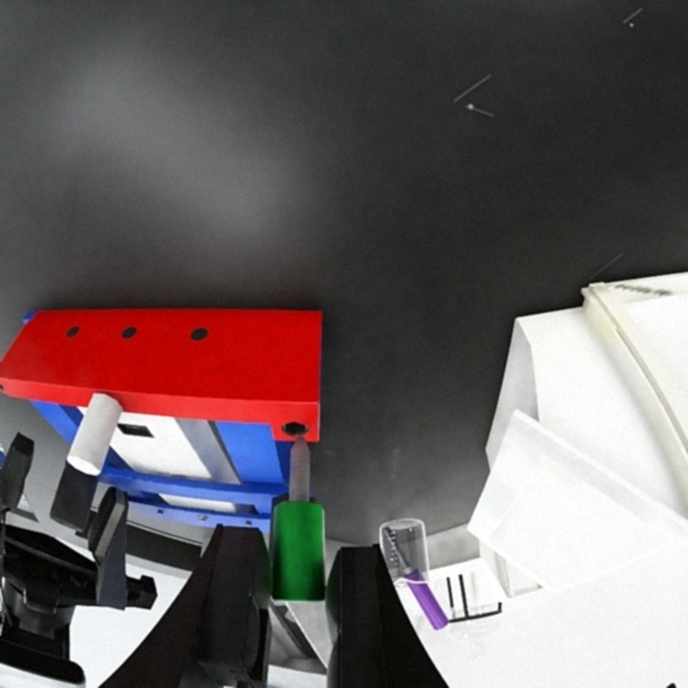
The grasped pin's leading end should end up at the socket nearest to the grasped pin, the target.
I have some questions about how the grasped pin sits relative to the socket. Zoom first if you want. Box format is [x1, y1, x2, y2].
[220, 400, 350, 530]
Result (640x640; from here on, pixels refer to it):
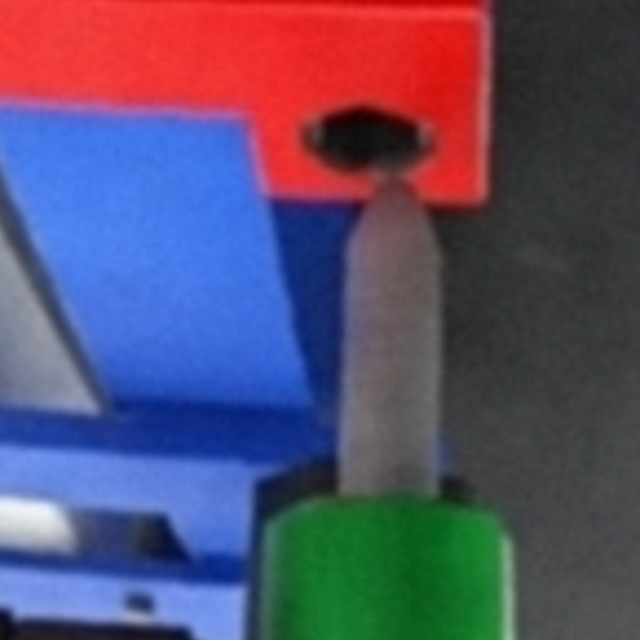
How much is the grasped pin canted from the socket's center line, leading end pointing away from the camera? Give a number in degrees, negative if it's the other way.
-1
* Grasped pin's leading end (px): (395, 184)
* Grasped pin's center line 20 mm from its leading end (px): (389, 464)
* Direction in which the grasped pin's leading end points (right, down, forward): [-0.04, -0.72, 0.69]
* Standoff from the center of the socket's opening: 3 mm
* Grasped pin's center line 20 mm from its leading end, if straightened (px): (381, 461)
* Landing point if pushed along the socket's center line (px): (397, 145)
